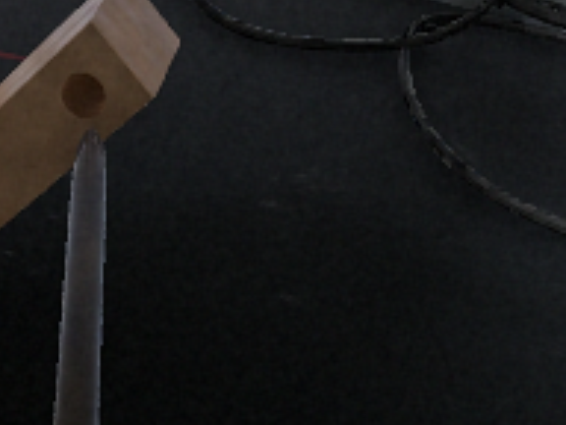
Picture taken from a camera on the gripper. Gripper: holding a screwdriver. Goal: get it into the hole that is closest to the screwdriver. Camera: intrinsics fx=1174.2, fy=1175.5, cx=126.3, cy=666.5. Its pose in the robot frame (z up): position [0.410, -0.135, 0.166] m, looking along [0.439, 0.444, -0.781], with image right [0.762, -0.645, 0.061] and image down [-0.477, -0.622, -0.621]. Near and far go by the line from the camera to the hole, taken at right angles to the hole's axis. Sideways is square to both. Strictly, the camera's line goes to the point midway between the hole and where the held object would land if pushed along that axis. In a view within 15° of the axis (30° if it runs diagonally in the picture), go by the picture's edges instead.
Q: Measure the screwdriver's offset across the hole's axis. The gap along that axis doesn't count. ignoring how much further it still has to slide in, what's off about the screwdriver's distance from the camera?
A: it's too far

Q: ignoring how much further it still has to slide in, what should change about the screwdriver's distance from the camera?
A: make it closer

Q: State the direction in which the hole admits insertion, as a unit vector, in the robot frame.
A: [0.80, 0.60, 0.00]

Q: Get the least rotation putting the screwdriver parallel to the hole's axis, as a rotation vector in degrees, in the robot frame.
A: [0, 1, -12]

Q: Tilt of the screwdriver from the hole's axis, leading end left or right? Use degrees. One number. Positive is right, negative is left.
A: -11

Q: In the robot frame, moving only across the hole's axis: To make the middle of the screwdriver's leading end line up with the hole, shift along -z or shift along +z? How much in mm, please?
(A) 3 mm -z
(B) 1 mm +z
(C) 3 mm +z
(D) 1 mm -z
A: C

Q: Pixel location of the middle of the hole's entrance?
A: (83,95)

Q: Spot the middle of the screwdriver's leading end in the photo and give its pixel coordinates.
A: (91,129)

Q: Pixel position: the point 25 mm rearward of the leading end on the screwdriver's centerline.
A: (87,204)

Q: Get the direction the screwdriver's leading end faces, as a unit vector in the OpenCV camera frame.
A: [0.01, -0.79, 0.61]

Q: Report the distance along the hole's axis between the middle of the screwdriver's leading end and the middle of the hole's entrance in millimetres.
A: 5 mm

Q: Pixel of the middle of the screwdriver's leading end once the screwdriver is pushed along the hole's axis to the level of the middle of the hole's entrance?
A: (98,116)
